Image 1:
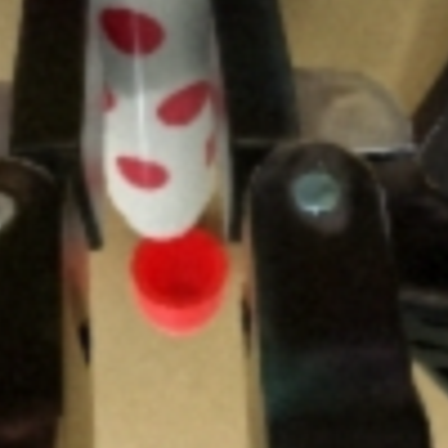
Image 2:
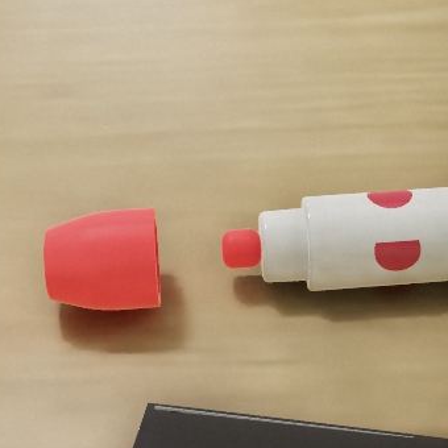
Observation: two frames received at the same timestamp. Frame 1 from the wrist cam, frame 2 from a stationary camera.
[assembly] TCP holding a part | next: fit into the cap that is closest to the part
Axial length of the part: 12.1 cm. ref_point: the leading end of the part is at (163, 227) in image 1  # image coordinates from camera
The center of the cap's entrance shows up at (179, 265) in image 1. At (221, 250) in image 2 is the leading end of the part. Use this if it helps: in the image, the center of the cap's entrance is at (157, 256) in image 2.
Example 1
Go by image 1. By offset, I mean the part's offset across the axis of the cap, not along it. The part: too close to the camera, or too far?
Too far
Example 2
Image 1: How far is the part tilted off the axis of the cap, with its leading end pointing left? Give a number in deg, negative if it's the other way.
0
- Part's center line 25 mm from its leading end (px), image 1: (159, 148)
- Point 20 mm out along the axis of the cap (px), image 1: (177, 211)
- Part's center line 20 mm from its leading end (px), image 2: (332, 242)
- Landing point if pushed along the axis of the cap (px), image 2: (157, 254)
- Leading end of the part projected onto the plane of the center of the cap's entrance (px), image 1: (165, 257)
